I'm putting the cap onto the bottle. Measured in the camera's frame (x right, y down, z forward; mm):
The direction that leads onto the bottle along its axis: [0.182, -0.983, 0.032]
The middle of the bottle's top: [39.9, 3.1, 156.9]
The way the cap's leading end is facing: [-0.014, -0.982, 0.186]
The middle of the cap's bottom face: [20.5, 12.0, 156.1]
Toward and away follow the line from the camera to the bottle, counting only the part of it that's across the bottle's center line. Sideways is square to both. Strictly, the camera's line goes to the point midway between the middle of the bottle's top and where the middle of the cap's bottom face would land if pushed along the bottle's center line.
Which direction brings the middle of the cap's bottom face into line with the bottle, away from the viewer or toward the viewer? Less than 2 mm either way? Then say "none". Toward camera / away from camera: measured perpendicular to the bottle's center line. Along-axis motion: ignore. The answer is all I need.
Away

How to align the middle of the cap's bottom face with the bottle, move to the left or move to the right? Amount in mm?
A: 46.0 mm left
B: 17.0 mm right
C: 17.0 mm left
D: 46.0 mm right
B

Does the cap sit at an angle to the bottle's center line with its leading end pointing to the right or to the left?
Left

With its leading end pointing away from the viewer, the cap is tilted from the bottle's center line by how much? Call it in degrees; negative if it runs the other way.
+7
